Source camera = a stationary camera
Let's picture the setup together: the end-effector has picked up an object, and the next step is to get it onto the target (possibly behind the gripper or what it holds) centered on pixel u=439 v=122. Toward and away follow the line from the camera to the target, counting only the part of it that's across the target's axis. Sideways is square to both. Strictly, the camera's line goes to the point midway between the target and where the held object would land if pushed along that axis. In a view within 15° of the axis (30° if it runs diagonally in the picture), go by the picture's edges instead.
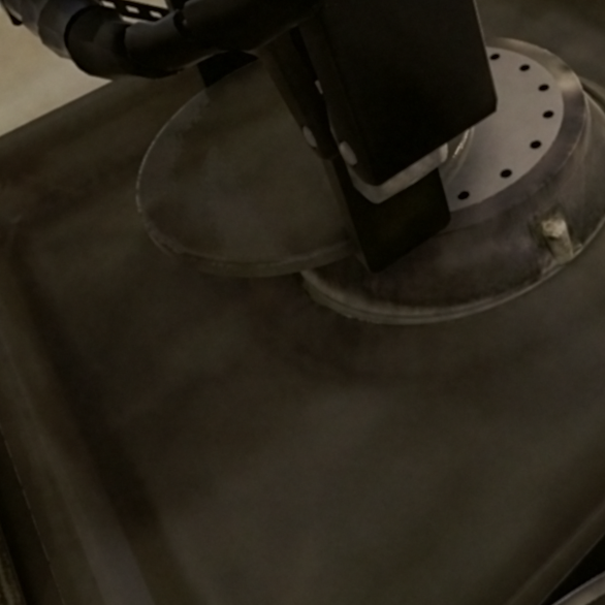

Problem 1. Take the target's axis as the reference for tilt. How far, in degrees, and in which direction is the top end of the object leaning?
1.9° to the right
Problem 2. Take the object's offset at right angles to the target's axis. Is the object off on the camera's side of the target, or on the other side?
the camera's side
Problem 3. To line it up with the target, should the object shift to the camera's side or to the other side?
the other side
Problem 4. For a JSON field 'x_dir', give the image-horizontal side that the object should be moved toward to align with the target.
right
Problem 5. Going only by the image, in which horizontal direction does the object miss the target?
Leftward
